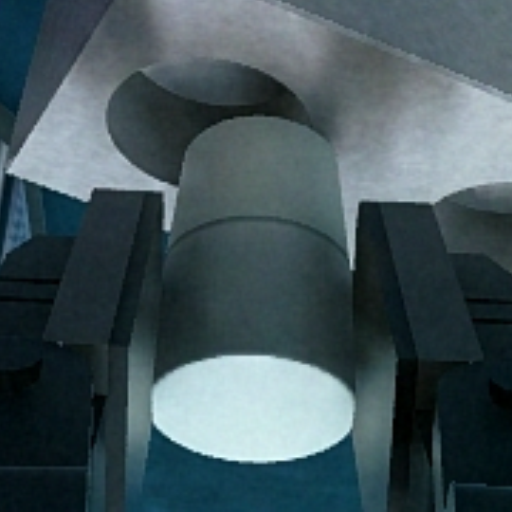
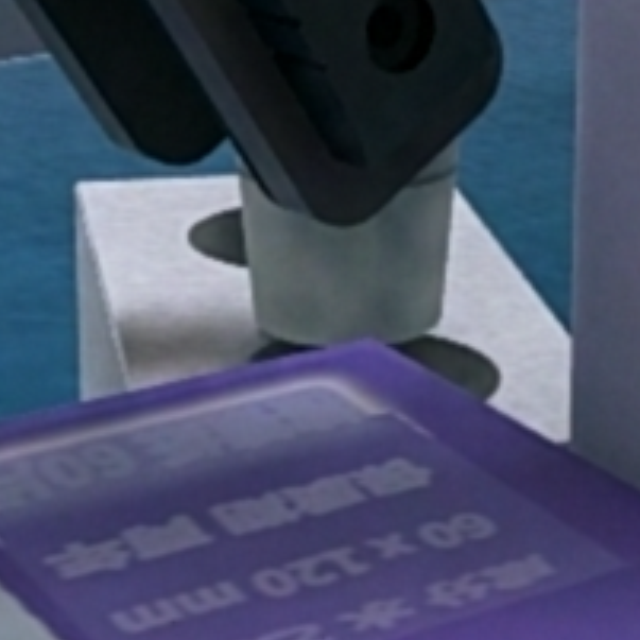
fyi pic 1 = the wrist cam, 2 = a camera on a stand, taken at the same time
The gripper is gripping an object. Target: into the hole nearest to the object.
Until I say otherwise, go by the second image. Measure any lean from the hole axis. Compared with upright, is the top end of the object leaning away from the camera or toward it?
away
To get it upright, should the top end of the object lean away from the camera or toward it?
toward
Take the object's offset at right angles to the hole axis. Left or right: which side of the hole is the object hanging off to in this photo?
left
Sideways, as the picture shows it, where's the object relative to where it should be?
Too far left
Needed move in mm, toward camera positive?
5.9 mm
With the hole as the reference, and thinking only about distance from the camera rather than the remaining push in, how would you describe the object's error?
Further from the camera than the target
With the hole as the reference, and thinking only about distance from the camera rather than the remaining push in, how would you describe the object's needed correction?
Closer to the camera
